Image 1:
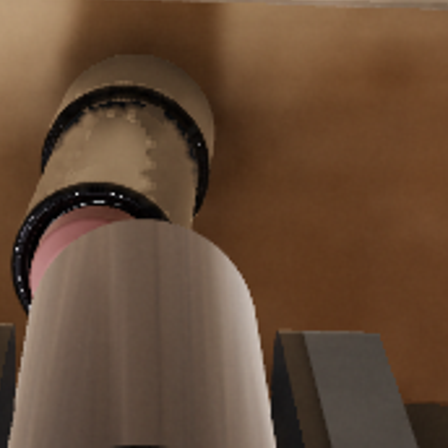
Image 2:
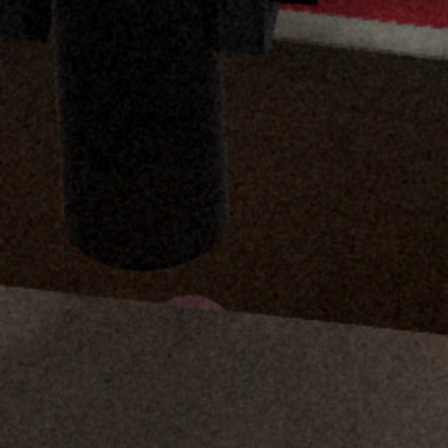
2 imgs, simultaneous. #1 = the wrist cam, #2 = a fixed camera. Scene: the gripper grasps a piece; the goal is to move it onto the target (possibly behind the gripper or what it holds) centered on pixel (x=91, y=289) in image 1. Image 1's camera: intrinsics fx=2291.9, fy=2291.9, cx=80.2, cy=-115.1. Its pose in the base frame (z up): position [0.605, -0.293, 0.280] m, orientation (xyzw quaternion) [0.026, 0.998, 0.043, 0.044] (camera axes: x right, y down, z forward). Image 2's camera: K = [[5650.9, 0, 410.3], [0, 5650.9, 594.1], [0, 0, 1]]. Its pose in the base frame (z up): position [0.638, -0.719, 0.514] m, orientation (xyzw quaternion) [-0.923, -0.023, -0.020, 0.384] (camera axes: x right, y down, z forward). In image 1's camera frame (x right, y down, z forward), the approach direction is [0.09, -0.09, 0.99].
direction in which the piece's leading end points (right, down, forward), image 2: [0.00, 0.71, 0.71]
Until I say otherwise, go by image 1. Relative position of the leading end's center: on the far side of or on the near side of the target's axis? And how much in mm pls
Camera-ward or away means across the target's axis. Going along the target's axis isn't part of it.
near side, 2.0 mm
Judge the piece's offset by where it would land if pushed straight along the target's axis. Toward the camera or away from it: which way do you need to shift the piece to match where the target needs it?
Away
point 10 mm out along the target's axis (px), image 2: (193, 251)
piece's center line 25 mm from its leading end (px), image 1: (142, 429)
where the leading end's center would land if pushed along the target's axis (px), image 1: (152, 282)
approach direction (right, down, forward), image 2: [-0.06, 0.71, 0.70]
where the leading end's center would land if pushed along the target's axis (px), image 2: (143, 317)
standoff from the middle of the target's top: 15.2 mm
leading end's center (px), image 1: (142, 331)
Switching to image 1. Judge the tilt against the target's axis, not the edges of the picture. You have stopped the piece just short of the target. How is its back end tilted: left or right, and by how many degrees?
Right, 3°
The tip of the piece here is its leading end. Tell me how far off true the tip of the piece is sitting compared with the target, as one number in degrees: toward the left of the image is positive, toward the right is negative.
3°
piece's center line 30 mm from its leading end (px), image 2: (135, 6)
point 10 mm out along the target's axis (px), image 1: (81, 320)
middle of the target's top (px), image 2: (190, 317)
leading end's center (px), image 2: (145, 216)
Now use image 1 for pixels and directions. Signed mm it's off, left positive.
-5.1 mm
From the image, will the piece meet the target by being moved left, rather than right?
Yes
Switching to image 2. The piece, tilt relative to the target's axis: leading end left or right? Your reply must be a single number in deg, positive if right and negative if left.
+3
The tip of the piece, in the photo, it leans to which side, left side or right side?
right
